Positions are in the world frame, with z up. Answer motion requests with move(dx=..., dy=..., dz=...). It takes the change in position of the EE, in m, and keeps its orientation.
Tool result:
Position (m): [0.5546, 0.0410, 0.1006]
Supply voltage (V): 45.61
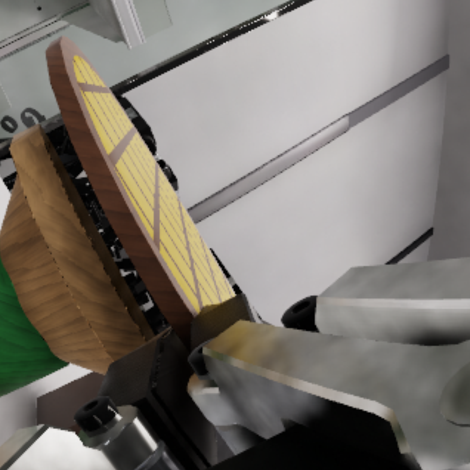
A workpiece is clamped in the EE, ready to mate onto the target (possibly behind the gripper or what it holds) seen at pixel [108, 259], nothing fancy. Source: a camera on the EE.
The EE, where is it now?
[0.5546, 0.0410, 0.1006]
